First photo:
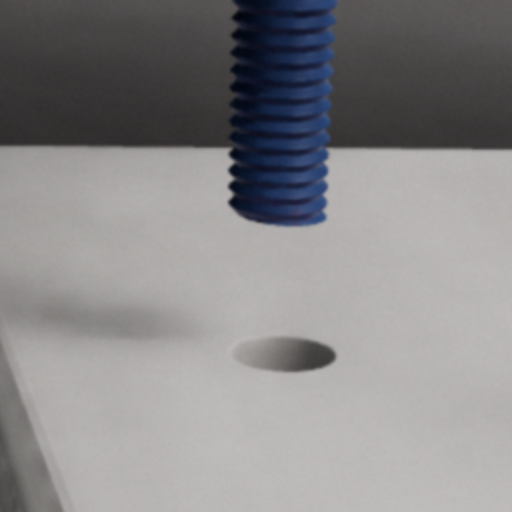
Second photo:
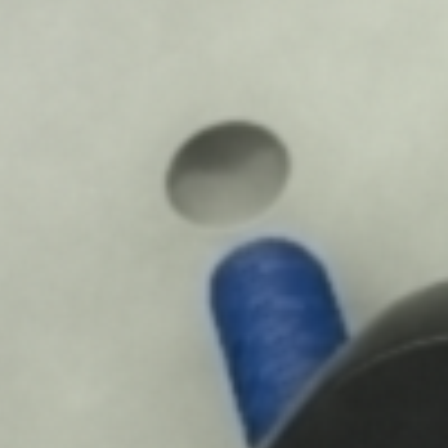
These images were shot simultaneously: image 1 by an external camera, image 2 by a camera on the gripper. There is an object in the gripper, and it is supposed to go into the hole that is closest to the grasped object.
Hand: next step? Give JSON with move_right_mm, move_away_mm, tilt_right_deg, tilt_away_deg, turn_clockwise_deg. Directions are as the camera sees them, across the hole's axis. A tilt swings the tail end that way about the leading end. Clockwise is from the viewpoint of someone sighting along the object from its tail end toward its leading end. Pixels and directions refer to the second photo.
{"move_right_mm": 0.0, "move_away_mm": -0.5, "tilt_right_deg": 1, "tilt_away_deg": 1, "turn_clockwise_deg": 0}
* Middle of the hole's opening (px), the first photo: (283, 352)
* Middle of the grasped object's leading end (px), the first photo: (277, 213)
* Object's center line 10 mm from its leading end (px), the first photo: (281, 88)
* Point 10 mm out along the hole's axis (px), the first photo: (282, 238)
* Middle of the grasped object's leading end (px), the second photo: (267, 286)
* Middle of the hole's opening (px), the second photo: (228, 177)
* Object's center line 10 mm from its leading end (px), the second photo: (299, 382)
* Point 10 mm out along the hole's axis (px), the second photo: (259, 263)
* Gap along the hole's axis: 12 mm
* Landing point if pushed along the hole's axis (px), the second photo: (229, 182)
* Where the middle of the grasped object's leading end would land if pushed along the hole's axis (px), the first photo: (278, 351)

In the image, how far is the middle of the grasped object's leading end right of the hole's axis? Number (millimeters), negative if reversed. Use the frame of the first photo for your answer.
0
